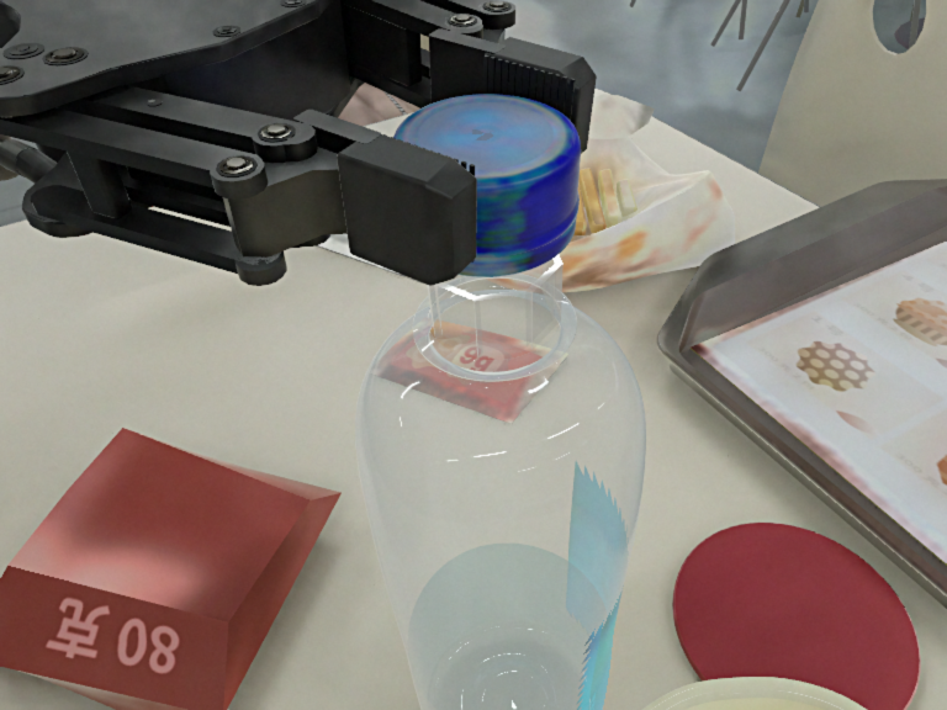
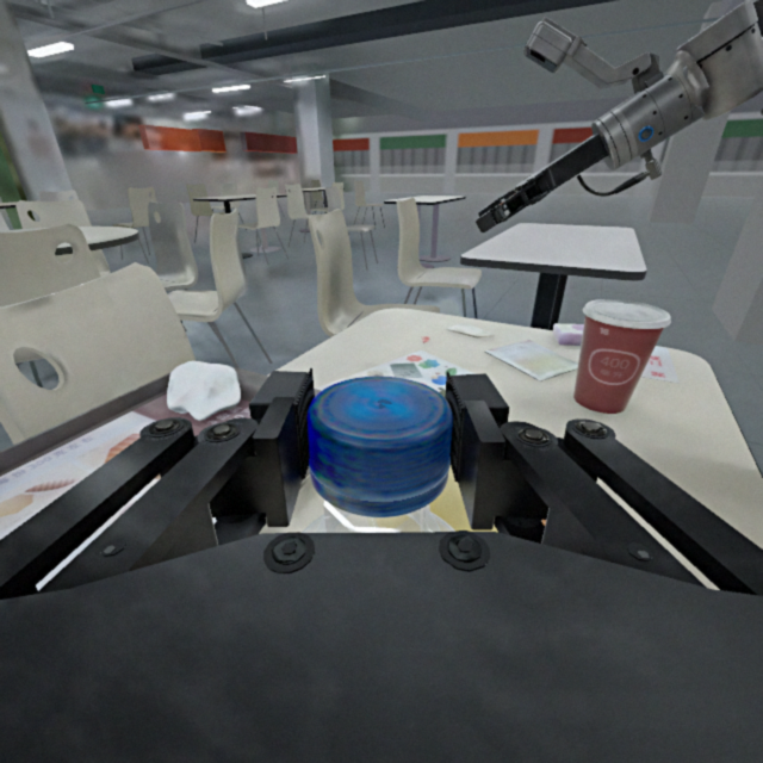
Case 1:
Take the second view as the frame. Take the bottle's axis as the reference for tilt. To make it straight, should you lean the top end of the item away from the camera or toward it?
toward
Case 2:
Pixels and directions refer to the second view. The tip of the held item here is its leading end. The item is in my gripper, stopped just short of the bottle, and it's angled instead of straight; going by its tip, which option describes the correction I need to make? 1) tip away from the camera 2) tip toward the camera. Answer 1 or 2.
1
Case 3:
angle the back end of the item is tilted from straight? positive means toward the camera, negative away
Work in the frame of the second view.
-3°
